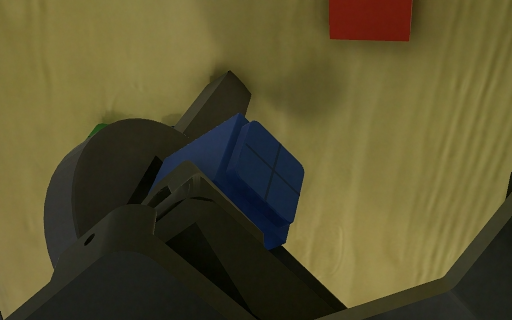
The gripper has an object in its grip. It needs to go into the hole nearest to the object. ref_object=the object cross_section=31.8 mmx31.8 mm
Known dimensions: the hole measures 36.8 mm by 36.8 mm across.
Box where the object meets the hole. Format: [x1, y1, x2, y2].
[30, 60, 290, 320]
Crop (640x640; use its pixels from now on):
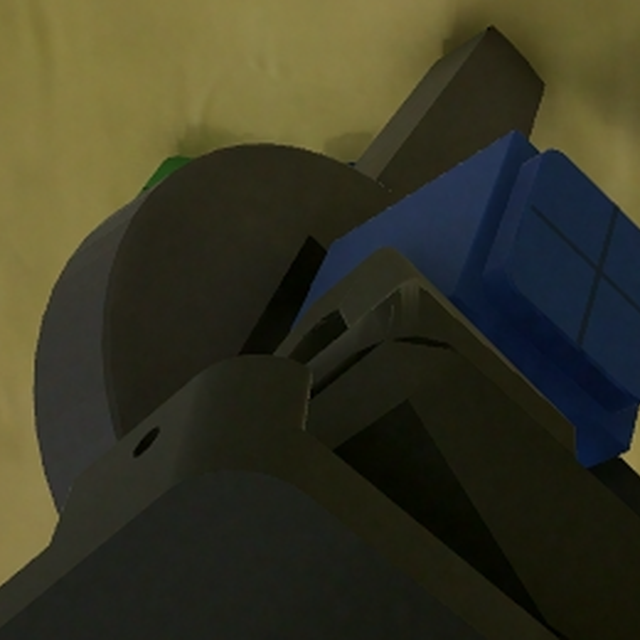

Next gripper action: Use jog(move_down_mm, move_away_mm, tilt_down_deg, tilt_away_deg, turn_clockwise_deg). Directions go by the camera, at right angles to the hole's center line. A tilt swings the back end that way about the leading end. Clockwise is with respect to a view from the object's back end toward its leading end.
jog(-0.2, 0.3, 1, 2, 4)

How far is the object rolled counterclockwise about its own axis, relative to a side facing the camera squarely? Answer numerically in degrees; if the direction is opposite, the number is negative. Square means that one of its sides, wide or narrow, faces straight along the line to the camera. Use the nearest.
31

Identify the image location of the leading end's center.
[376, 387]

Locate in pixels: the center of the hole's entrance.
[351, 398]

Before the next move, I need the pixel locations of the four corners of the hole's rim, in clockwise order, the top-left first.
[309, 233], [470, 393], [396, 574], [208, 404]

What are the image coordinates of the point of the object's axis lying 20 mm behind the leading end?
[473, 337]

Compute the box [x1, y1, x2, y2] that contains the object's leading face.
[254, 242, 480, 538]

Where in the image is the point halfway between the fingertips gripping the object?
[447, 361]

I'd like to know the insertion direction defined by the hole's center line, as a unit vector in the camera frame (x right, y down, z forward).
[-0.74, 0.39, 0.55]

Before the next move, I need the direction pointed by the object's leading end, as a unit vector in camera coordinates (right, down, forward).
[-0.72, 0.39, 0.58]

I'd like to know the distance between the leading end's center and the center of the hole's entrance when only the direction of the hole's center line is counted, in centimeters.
0.56

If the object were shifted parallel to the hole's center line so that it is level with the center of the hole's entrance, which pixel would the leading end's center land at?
[350, 400]

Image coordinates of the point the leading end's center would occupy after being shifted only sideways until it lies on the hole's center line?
[377, 385]
